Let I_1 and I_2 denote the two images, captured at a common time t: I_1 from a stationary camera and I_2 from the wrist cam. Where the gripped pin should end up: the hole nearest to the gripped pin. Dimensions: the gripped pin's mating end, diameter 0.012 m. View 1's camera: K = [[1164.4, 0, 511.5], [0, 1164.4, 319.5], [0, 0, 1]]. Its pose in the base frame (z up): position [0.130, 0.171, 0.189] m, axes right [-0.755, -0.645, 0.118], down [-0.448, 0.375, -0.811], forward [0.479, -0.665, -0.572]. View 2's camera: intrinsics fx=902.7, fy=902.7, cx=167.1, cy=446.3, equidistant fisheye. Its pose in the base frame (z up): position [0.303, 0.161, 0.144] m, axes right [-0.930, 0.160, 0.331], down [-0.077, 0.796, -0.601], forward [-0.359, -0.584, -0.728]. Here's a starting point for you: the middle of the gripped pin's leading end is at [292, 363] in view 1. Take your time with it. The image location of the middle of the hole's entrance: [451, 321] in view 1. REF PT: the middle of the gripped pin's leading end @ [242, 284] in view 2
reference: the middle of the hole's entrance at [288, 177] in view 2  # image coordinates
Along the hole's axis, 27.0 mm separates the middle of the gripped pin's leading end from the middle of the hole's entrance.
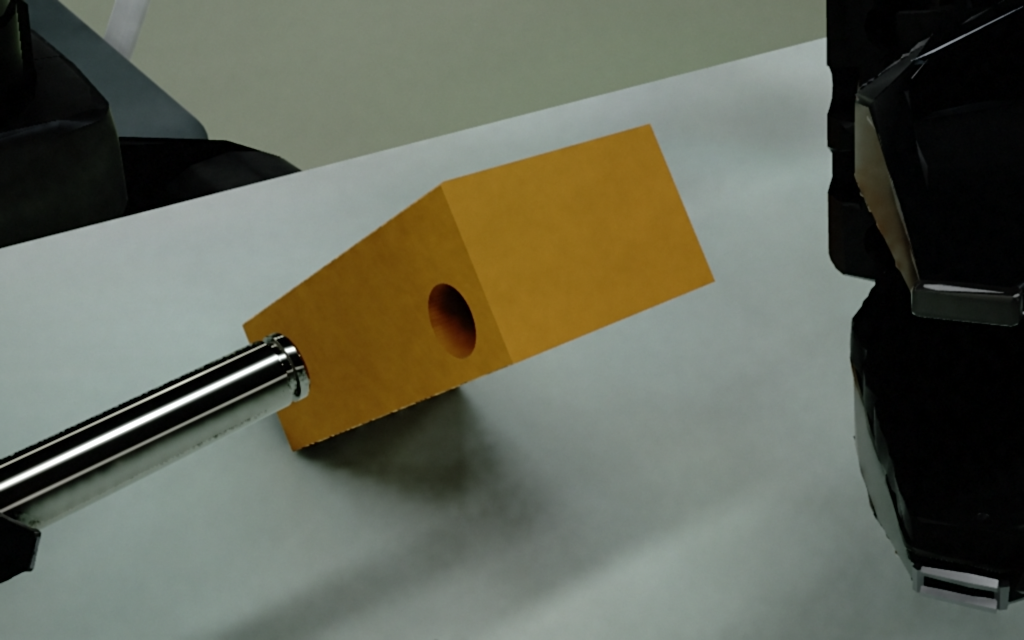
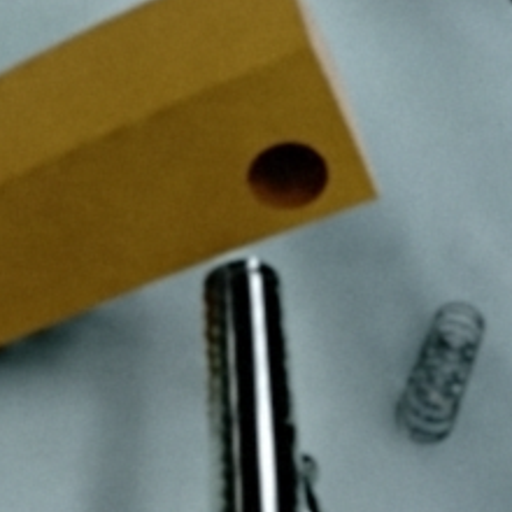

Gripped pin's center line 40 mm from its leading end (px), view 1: [64, 473]
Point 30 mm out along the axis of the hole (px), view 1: [302, 376]
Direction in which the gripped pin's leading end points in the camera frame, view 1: [0.75, -0.39, 0.53]
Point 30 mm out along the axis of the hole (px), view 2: [308, 292]
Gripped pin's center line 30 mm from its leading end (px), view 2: [253, 457]
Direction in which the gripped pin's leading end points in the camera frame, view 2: [0.00, -0.83, 0.55]
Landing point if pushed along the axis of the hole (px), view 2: [232, 182]
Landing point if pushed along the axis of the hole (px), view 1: [421, 317]
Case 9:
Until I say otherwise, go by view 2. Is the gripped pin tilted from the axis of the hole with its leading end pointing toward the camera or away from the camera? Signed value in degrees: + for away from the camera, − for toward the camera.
-6
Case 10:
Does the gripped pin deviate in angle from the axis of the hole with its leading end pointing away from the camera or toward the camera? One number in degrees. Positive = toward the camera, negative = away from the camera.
6
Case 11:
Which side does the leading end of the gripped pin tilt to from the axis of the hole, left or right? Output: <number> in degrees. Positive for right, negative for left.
1
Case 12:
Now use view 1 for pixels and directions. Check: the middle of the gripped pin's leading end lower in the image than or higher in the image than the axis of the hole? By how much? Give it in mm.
Higher, 2.5 mm
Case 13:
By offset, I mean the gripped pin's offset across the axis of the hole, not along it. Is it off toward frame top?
Yes
